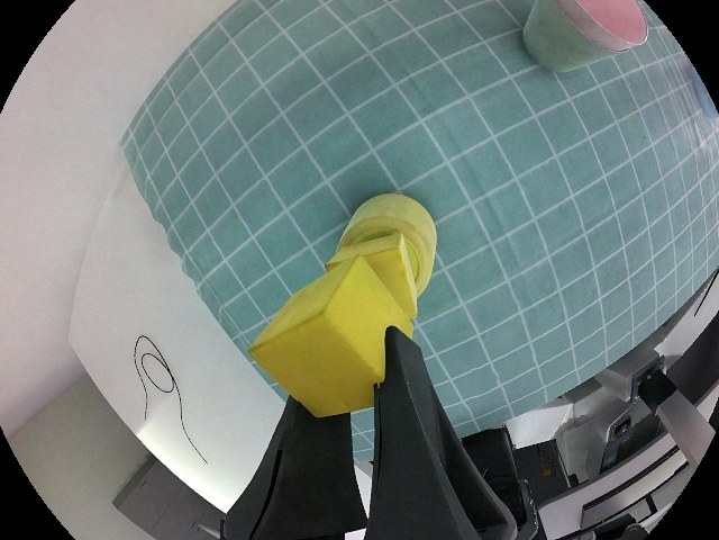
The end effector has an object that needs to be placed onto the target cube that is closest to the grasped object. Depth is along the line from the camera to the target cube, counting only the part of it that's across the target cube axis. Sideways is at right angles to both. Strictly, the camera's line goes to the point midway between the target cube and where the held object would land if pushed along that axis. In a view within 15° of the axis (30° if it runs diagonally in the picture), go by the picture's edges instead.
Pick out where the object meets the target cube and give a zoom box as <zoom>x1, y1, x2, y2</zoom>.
<zoom>220, 220, 470, 470</zoom>
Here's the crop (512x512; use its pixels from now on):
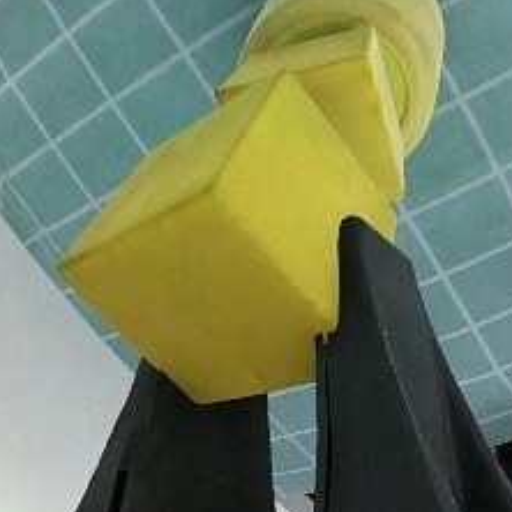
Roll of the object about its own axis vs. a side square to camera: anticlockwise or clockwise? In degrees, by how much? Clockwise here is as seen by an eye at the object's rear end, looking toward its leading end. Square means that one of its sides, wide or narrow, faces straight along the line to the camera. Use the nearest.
32° clockwise
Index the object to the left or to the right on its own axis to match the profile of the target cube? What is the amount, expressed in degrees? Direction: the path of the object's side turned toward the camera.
18° right
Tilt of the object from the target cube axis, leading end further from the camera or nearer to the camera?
Nearer
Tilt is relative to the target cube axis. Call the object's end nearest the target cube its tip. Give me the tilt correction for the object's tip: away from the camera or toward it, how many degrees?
Away from the camera, 9°
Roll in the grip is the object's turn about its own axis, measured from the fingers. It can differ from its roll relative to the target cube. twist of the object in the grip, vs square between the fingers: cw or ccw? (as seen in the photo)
ccw
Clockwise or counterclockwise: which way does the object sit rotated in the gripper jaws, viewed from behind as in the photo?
Counterclockwise
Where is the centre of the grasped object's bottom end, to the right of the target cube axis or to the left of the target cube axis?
Left
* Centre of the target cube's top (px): x=309, y=147
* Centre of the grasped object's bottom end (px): x=269, y=183
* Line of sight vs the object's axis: 39°
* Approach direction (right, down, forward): [0.18, -0.31, 0.93]
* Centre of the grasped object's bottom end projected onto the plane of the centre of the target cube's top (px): x=289, y=141
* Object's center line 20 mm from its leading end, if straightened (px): x=241, y=241
